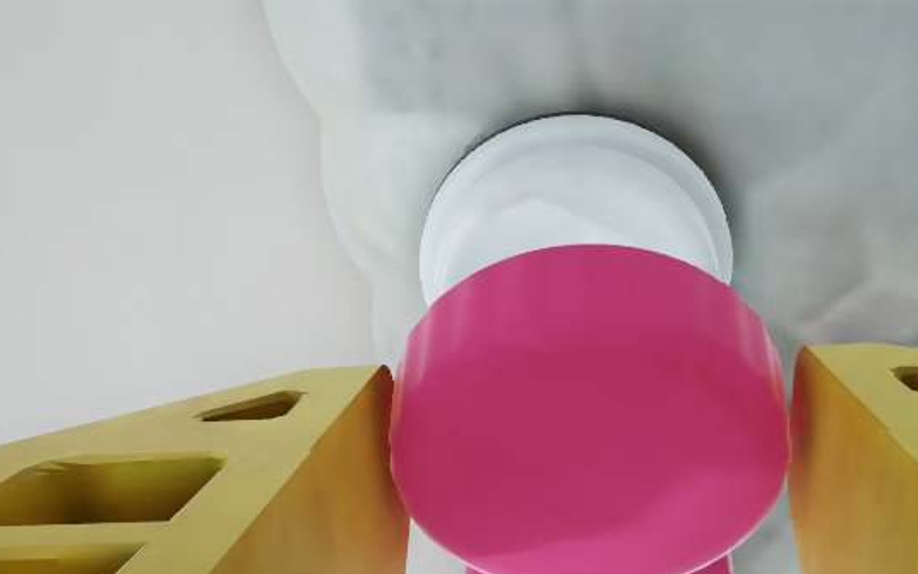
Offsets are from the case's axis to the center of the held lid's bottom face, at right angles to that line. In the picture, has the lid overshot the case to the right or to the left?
It has overshot to the right.
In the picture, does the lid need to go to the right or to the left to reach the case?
It needs to go to the left.
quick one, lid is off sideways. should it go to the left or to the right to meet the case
to the left
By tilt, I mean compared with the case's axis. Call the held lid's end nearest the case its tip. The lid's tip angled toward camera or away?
toward
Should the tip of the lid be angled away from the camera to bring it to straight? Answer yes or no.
yes
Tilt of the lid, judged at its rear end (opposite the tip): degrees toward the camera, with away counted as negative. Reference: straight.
-8.2°
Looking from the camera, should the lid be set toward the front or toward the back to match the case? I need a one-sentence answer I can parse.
It should be set toward the back.
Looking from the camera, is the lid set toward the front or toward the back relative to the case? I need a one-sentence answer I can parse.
It is set toward the front.
